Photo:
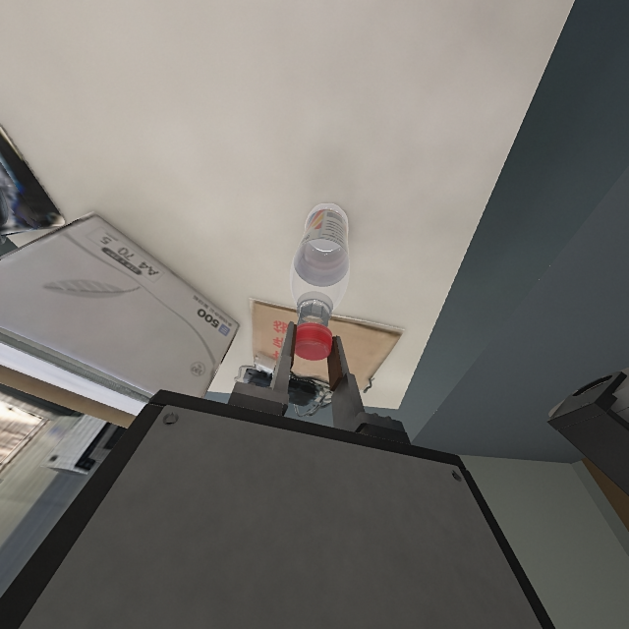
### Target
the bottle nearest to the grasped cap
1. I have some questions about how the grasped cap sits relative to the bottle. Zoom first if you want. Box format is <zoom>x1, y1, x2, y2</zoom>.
<zoom>280, 280, 380, 380</zoom>
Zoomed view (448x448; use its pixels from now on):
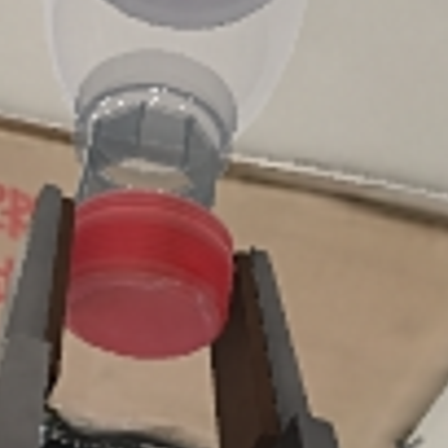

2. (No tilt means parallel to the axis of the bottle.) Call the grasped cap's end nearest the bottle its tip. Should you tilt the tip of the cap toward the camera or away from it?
away

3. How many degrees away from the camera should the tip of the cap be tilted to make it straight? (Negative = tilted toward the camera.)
7°

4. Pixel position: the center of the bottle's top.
(143, 203)

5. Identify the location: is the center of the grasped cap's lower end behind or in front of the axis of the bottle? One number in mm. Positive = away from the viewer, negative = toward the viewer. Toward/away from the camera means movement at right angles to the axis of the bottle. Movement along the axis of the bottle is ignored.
3.9

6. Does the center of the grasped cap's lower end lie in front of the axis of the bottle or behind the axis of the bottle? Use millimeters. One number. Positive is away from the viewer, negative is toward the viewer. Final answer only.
3.9

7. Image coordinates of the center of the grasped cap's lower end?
(149, 239)

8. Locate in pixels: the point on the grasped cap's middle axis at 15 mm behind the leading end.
(139, 307)

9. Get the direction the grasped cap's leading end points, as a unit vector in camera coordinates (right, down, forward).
[0.12, -0.77, 0.63]

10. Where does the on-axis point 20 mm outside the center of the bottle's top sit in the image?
(131, 286)

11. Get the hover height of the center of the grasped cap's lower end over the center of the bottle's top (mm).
5.3 mm

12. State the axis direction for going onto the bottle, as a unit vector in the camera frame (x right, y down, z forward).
[0.10, -0.69, 0.72]

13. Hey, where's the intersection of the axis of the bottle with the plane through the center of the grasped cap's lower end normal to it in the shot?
(140, 223)

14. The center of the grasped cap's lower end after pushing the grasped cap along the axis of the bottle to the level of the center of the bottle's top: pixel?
(152, 218)

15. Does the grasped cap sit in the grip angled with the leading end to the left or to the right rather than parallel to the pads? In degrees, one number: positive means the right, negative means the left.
0
